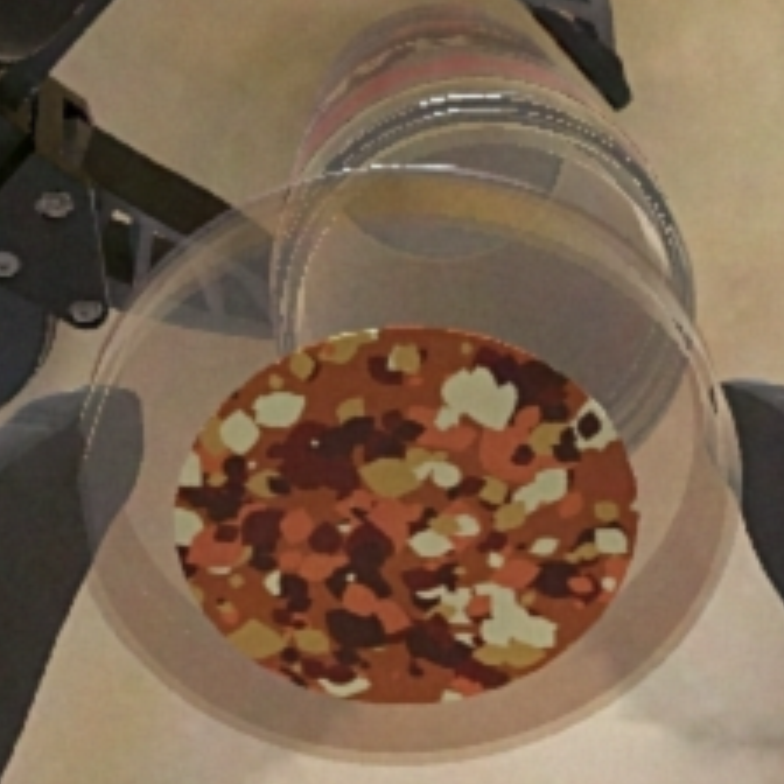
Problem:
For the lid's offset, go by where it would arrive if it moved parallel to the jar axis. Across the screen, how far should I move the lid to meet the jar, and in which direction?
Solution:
11.9 mm to the right
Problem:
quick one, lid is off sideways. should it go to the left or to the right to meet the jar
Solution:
to the right
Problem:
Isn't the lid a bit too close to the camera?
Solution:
Yes
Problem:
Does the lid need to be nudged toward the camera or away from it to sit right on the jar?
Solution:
Away from it
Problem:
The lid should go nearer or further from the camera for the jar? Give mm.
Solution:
Further, 4.5 mm.
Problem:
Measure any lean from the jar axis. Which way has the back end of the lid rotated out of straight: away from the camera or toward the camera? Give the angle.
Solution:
Away from the camera, 6.9°
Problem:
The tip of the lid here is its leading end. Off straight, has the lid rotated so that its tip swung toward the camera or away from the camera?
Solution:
Toward the camera
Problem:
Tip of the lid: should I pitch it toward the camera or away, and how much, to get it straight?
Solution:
Away, 6.9°
